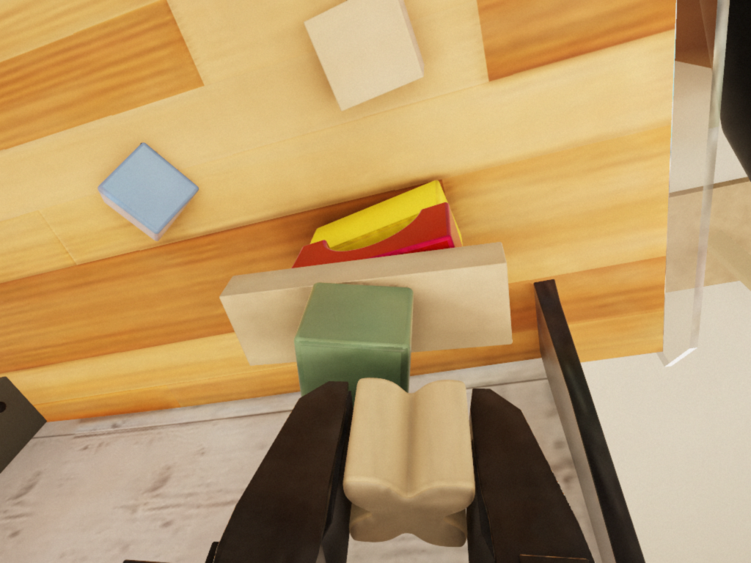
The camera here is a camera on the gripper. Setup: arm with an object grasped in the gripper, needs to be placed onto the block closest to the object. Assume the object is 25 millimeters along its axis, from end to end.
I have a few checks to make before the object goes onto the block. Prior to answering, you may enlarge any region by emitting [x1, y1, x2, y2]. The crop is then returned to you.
[270, 130, 690, 550]
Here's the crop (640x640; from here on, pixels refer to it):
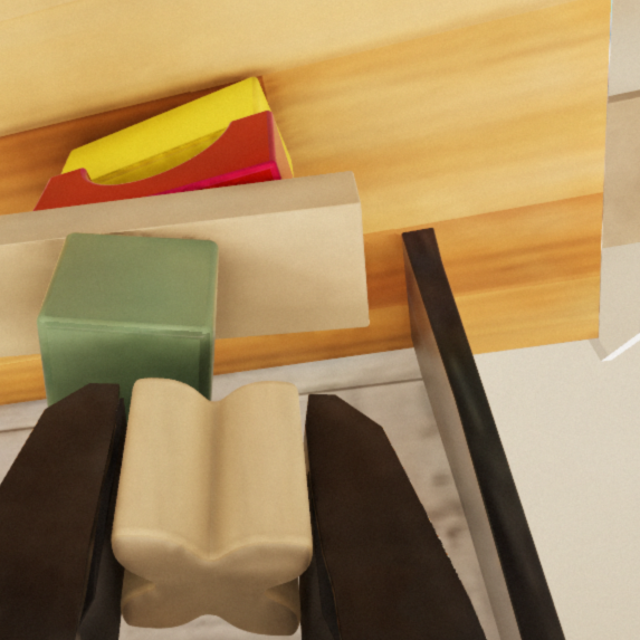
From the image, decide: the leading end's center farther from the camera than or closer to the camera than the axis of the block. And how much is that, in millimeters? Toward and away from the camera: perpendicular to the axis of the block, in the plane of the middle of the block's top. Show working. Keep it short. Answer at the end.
Leading end at [214, 428], block at [125, 393]
Gap along the axis ≈ 8.9 mm
Pushed straight on, it lands at [216, 387]
Its miss has a component of 17.9 px closer to the camera
Scale that way ≈ 4.28 px/mm
Offset = 17.9 / 4.28 = 4.2 mm
Answer: closer, 4.2 mm
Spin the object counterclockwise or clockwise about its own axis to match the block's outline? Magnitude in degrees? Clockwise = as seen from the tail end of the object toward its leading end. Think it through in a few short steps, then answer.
Across its leading end, its midline runs from [136, 425] to [293, 432]
Matched to the block, that would run from [136, 424] to [293, 433]
So it's rolled about 1° counterclockwise
Answer: clockwise, 1°
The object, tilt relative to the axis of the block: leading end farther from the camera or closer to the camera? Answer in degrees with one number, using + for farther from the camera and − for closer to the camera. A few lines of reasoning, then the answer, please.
Leading end at [214, 428]
20 mm back along its center line: [210, 552]
If it were straight, that would be at [208, 544]
The difference has a component of 7.8 px farther from the camera
At about 4.58 px/mm, that's 7.8 / 4.58 = 1.7 mm
Its tail end leans asin(1.7 / 20) = 5° that way, so its leading end points closer to the camera
Answer: -5
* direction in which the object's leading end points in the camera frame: [0.08, -0.60, 0.79]
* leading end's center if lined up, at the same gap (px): [117, 433]
